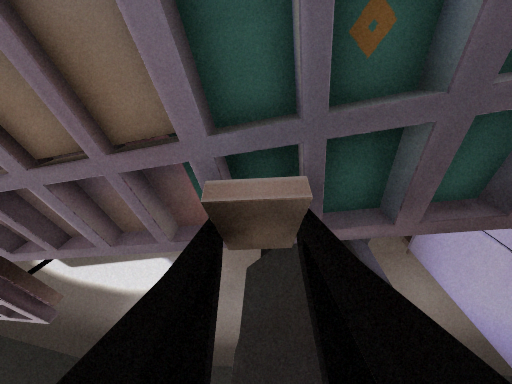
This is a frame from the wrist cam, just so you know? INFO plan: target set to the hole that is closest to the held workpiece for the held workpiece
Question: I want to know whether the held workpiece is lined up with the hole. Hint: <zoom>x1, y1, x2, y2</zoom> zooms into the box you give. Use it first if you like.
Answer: <zoom>180, 100, 370, 290</zoom>
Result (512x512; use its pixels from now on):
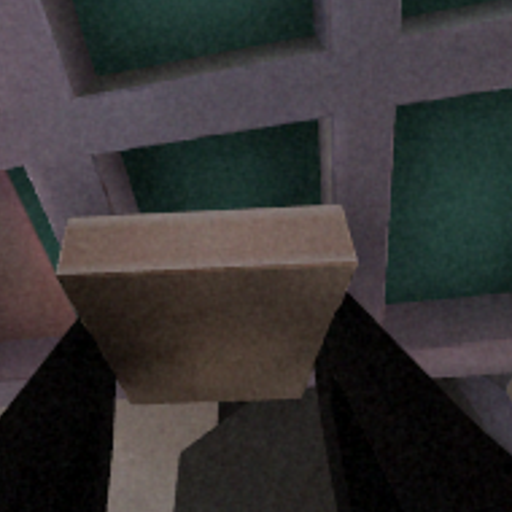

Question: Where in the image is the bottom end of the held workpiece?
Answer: (210, 303)

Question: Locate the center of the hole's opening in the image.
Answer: (232, 268)

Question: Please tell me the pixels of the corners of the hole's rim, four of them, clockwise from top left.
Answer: (92, 154), (332, 115), (337, 353), (167, 367)

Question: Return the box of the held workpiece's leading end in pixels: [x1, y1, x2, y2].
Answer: [66, 202, 342, 362]

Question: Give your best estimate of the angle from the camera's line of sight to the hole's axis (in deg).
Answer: 38

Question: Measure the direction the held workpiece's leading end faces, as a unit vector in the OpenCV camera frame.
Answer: [-0.02, -0.80, 0.59]

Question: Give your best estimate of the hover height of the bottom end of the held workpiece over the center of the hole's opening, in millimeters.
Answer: 10.7

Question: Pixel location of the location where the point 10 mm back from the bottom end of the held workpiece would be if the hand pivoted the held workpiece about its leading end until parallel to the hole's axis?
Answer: (207, 344)

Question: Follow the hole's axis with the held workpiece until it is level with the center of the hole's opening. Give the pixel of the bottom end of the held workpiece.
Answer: (212, 267)

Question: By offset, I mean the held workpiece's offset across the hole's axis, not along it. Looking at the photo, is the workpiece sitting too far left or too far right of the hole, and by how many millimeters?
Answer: Too far left, 4.0 mm

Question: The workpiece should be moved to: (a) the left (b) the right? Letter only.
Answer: b

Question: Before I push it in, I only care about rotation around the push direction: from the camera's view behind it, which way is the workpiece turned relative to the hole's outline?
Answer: Clockwise

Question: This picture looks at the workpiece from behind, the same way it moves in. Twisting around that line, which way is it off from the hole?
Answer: Clockwise.

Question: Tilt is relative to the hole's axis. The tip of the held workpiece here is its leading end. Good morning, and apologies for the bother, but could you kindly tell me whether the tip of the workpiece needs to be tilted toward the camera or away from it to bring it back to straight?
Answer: Away

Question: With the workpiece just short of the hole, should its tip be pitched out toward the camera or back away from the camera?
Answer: Back away from the camera

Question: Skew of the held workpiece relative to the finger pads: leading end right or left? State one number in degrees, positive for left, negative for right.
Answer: 0
